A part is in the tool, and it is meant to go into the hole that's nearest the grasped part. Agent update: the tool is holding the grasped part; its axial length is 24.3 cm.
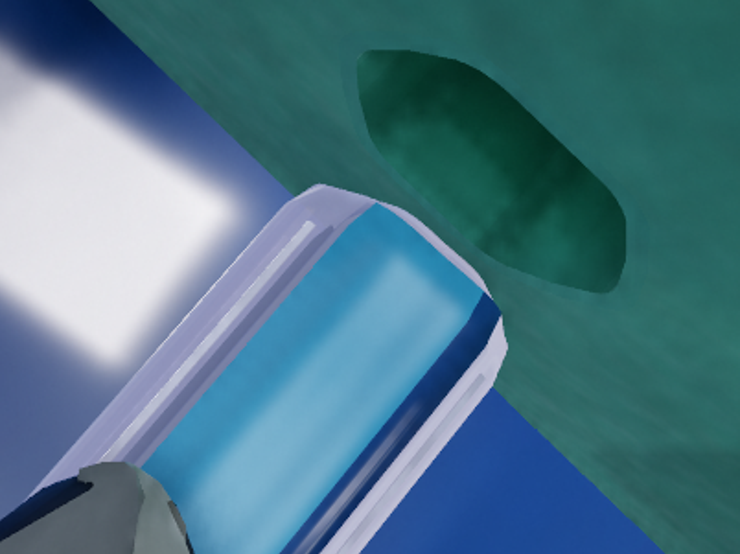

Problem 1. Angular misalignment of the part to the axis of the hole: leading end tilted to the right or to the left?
Left

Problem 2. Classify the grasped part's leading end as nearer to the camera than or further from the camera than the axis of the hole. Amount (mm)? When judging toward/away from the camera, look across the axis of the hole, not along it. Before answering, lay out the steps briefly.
Leading end at [423, 250], hole at [483, 173]
Gap along the axis ≈ 7.2 mm
Pushed straight in, it lands at [475, 192]
Its miss has a component of 19.6 px further from the camera
Scale that way ≈ 4.65 px/mm
Offset = 19.6 / 4.65 = 4.2 mm
Final answer: Further, 4.2 mm

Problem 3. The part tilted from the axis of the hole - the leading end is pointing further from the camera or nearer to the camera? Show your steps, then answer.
If it were straight, the part would be seen about 71° from end-on
It's seen about 74° from end-on
Its tail end leans 74 - 71 = 3° further from the camera, so its leading end points nearer to the camera
Final answer: Nearer

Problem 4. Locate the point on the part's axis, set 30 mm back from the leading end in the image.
[192, 528]

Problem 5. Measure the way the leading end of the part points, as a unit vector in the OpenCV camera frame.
[0.65, -0.73, 0.22]

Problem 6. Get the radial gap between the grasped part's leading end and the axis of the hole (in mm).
4.3 mm
